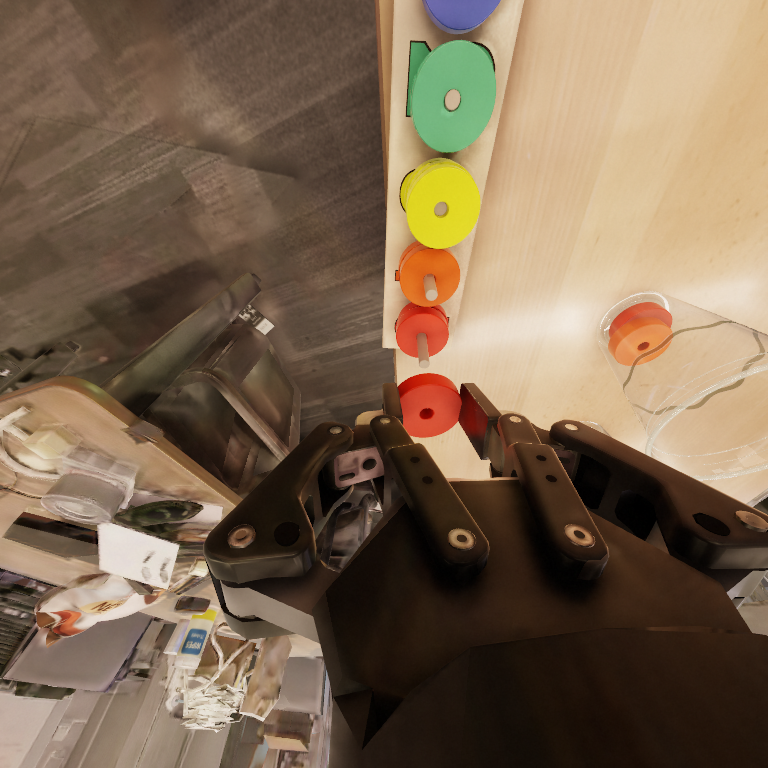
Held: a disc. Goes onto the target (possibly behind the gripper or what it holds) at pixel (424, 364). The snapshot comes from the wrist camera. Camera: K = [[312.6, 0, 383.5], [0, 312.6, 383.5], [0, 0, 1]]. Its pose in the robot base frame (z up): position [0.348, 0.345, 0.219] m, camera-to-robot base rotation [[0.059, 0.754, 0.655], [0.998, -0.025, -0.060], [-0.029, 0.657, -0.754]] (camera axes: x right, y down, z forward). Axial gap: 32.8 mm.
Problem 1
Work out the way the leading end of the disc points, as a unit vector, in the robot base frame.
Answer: [0.08, -0.09, -0.99]
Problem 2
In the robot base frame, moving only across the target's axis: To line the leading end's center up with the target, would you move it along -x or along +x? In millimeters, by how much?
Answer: +x, 0.7 mm
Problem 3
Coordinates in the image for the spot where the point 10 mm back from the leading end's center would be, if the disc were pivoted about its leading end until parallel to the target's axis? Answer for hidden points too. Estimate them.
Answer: [425, 414]
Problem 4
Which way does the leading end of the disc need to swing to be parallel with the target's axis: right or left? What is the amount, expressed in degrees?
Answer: right, 6°
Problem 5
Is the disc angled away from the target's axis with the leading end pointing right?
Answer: no
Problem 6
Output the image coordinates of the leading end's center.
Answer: [424, 400]
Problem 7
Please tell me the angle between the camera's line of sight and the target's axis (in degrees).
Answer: 38°
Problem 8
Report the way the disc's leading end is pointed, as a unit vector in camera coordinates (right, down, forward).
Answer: [-0.06, -0.59, 0.81]
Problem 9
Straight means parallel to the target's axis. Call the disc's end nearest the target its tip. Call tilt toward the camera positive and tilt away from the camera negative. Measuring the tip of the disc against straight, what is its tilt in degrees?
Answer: -4°
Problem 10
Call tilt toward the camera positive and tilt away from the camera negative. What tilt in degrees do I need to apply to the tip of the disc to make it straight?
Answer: +4°
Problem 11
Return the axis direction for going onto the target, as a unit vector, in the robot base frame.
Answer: [0.00, 0.00, -1.00]
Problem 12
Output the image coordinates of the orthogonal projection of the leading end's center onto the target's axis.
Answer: [428, 401]
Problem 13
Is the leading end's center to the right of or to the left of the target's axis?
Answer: left
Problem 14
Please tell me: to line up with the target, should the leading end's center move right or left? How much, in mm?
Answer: right, 2.1 mm
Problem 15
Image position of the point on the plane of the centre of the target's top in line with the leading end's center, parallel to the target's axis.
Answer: [420, 363]
